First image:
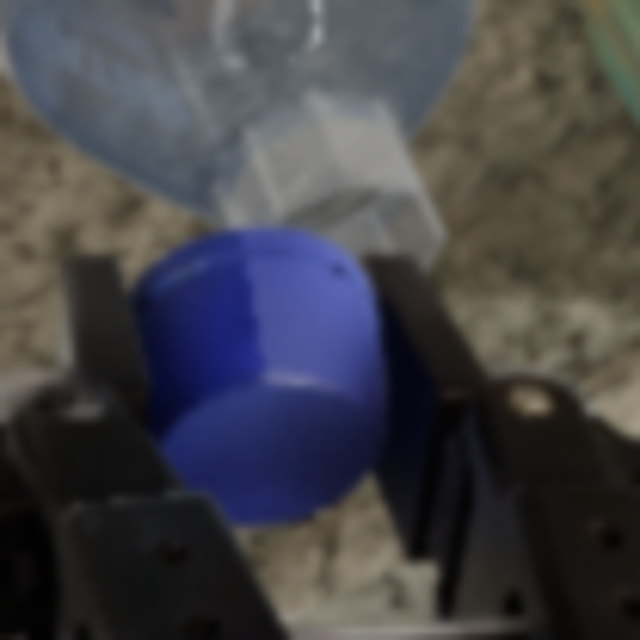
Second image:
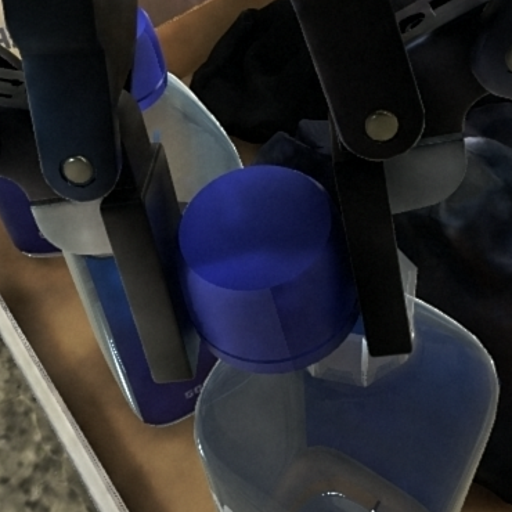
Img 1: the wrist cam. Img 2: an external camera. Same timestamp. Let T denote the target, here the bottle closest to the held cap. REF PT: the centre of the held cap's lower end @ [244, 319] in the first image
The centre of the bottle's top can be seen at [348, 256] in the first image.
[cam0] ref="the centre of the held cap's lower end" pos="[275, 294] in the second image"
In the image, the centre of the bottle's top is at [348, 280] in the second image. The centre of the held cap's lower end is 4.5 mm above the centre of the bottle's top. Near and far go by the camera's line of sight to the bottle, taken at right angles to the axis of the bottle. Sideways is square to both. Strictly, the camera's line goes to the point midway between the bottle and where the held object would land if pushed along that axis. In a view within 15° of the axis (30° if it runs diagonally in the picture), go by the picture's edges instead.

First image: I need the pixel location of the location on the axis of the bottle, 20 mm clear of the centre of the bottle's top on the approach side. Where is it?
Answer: [395, 377]
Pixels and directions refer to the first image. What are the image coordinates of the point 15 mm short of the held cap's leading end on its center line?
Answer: [260, 414]
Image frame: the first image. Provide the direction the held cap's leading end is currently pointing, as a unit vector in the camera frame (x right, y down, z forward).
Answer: [0.00, -0.68, 0.74]
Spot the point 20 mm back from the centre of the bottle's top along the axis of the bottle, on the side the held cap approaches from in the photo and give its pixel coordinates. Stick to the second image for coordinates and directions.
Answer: [348, 215]
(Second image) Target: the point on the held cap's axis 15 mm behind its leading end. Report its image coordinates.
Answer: [260, 247]
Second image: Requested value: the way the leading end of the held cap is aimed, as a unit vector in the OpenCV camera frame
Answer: [0.24, 0.68, 0.69]
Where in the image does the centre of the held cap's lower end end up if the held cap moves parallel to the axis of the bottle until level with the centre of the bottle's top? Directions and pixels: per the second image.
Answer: [276, 307]
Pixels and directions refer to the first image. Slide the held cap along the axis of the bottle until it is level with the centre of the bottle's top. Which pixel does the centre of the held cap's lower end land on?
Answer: [236, 293]
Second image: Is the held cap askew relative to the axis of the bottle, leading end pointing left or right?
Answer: Right
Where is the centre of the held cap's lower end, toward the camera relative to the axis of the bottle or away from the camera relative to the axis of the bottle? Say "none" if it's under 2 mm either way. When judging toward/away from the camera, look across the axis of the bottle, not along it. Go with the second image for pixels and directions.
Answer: Toward
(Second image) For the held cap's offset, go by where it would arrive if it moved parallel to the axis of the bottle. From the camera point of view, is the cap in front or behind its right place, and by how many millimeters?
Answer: In front, 6 mm
